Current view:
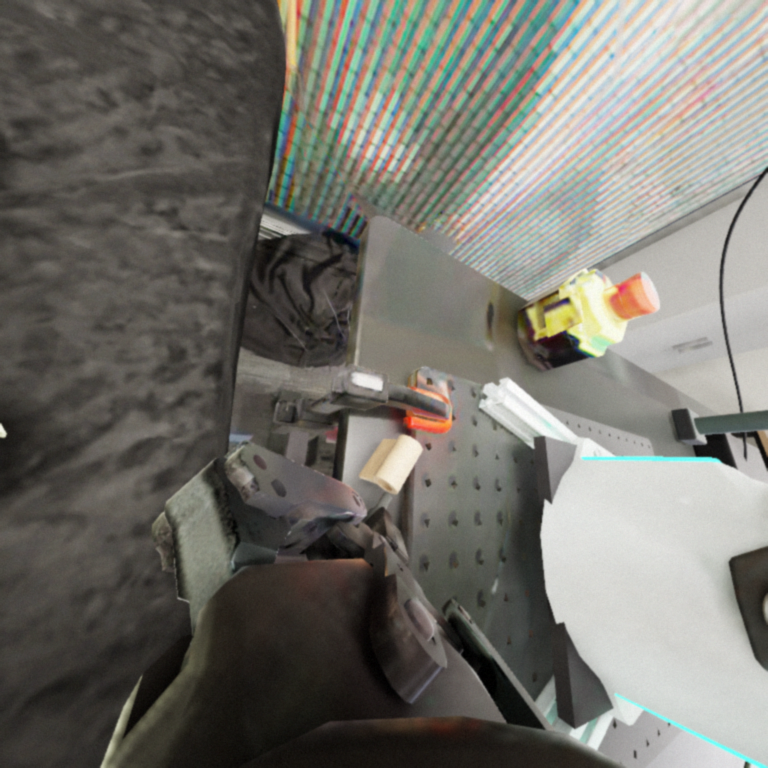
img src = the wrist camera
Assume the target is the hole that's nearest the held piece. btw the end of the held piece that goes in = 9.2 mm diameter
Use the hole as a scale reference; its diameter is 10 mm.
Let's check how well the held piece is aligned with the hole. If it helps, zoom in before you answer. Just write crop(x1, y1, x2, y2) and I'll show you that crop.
crop(360, 440, 460, 540)
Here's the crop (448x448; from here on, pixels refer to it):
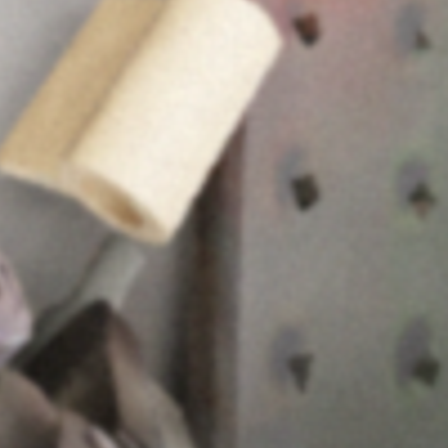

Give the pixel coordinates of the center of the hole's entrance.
[111, 203]

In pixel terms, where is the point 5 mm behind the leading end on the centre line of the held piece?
[104, 280]

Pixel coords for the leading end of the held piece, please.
[123, 247]

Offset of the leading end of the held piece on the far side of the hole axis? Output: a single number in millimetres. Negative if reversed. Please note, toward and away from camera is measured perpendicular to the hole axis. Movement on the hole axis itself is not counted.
1.6

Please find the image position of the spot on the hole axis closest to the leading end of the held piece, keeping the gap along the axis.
[98, 225]

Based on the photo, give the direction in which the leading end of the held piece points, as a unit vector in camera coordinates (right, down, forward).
[0.50, -0.61, 0.61]

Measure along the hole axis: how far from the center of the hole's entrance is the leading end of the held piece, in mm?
3.4 mm

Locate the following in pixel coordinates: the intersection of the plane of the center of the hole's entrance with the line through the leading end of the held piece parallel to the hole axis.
[137, 225]

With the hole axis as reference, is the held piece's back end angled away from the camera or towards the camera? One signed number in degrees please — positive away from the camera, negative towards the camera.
-6

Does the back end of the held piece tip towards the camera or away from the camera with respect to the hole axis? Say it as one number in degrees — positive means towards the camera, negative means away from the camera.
6
